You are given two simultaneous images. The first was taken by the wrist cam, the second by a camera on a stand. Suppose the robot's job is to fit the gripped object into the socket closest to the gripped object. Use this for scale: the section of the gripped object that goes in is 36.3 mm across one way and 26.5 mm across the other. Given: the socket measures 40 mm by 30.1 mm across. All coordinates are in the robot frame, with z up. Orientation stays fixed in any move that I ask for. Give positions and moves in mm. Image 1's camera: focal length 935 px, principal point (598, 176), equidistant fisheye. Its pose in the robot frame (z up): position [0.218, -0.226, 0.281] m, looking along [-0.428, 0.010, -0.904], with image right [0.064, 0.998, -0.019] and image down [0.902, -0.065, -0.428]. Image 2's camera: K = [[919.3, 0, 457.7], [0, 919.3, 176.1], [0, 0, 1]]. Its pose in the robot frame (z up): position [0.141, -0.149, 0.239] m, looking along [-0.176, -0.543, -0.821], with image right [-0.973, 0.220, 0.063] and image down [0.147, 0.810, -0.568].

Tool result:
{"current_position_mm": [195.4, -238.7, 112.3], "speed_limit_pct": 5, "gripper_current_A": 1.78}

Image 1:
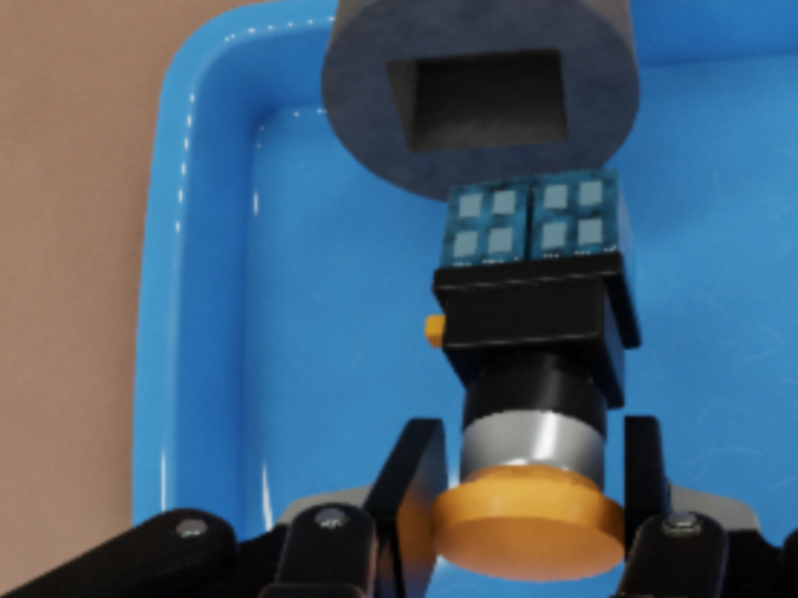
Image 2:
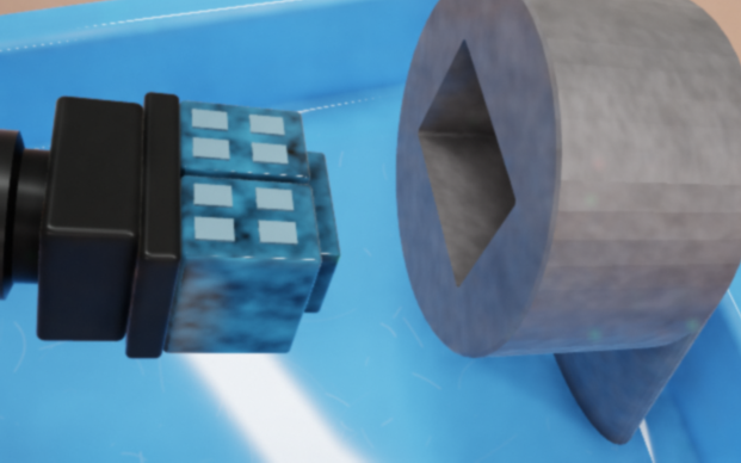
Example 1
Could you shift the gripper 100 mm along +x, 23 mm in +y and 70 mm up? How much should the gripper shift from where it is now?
[100.0, 23.0, 70.0]
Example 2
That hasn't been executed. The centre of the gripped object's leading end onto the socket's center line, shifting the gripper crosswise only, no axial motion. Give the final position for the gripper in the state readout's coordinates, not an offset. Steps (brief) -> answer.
Now at [195.4, -238.7, 112.3]
Move by [-0.4, -15.2, 1.4]
x: 195.4 - 0.4 = 195.0
y: -238.7 - 15.2 = -253.9
z: 112.3 + 1.4 = 113.7
Answer: [195.0, -253.9, 113.7]
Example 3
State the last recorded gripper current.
1.78 A
